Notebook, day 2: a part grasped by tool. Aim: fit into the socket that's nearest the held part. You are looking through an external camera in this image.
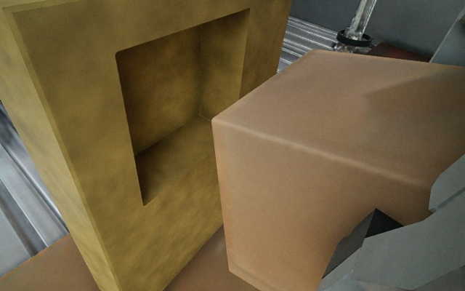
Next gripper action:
Tilt the part's rear end 9° down in the image and 7° farther from the camera, pivoting on its leading end. Move the part 3.3 mm up in the image and 2.2 mm closer to the camera. Then push it straight in.
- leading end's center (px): (270, 157)
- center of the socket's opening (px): (196, 107)
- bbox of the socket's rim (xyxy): [114, 7, 250, 206]
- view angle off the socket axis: 57°
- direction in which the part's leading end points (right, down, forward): [-0.82, -0.28, 0.50]
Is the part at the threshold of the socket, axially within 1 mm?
no
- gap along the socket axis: 34.8 mm
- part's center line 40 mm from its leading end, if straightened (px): (387, 219)
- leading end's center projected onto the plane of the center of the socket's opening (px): (195, 116)
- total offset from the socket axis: 3.9 mm
